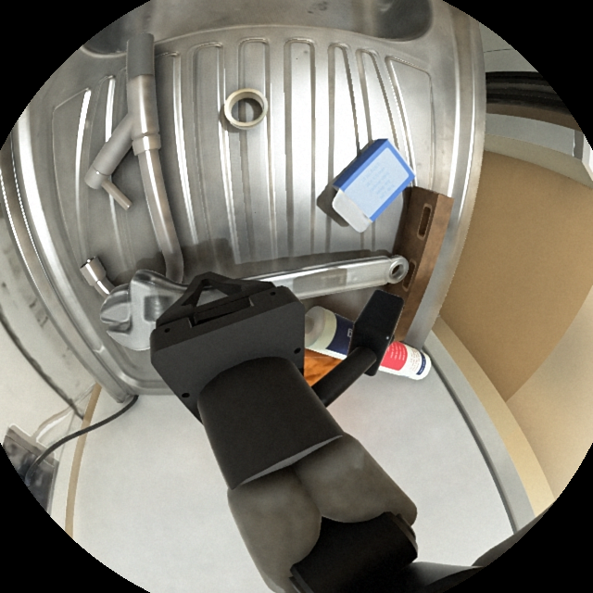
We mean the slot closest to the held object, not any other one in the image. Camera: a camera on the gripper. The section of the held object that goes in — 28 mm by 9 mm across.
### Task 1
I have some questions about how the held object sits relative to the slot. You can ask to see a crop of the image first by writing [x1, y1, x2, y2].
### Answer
[290, 210, 430, 350]
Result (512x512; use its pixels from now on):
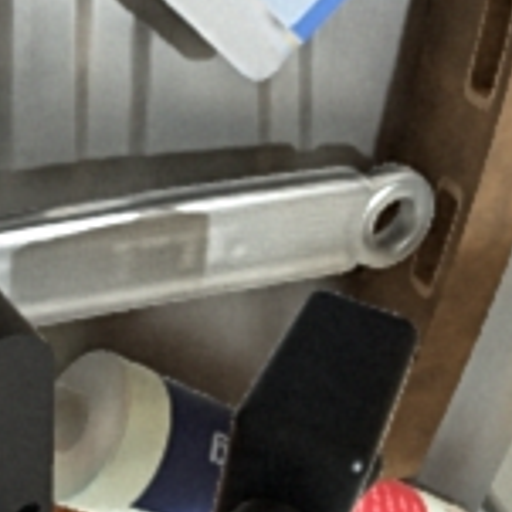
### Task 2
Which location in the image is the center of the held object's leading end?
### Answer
[425, 210]
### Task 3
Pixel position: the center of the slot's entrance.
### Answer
[435, 238]
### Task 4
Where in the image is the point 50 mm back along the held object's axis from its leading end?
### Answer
[276, 233]
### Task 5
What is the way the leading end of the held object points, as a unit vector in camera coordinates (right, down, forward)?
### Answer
[0.97, -0.17, 0.19]
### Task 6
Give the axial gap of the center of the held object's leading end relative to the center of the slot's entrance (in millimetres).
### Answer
2 mm
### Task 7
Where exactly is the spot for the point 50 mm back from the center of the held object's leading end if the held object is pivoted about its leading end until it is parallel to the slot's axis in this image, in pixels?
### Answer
[271, 210]
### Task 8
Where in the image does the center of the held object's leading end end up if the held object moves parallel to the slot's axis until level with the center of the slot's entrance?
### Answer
[430, 210]
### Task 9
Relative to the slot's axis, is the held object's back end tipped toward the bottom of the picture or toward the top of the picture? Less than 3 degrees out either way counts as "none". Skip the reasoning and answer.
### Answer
Down
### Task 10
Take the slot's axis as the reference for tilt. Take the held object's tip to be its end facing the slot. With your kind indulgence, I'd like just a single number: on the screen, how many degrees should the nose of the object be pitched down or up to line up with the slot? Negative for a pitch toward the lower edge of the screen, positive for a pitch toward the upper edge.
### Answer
-7°
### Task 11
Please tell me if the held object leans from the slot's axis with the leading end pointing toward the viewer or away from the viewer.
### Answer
Away
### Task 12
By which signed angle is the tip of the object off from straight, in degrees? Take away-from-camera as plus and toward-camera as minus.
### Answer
+2°
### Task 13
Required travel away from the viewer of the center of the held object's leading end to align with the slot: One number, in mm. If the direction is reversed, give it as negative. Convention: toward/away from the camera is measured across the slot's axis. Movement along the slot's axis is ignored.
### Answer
-2
